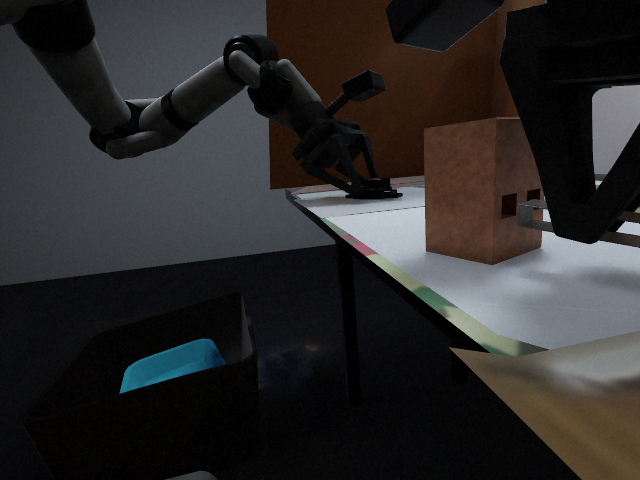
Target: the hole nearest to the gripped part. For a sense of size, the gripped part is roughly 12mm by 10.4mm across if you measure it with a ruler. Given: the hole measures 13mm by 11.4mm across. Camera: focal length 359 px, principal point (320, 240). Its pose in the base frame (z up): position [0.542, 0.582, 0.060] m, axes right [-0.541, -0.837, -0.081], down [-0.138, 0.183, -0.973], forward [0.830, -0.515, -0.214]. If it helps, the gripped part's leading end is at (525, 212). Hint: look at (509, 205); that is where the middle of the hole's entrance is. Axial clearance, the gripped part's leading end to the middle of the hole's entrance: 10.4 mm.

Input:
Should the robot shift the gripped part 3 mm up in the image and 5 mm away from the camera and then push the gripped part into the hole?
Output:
Not yet. Tilt the gripped part's back end 4° up in the image, pivoting on its leading end. Roll it 5° clockwise, as seen from its back end. Then make that move, and guide it straight in.
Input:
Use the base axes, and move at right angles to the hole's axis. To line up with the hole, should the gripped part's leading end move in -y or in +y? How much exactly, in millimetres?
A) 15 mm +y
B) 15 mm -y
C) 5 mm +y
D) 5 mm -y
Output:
D
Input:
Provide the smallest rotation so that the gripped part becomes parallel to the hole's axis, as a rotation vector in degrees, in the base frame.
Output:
[0, 4, 0]
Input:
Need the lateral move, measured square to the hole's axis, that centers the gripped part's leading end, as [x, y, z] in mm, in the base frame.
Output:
[0.0, -5.0, 1.8]
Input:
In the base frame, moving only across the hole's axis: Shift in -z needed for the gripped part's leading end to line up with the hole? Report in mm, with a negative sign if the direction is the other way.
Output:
-2
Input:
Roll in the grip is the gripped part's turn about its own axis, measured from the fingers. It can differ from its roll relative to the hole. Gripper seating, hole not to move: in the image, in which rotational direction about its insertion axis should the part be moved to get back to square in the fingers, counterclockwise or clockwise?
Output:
Clockwise
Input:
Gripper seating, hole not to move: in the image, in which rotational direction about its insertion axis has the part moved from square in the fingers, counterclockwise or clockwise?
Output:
Counterclockwise
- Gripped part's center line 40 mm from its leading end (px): (633, 228)
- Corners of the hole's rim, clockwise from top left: (501, 195), (517, 192), (516, 215), (501, 219)
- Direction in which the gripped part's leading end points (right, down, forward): [-0.55, -0.21, 0.81]
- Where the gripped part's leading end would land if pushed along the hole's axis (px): (503, 210)
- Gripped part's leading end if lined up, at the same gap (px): (530, 207)
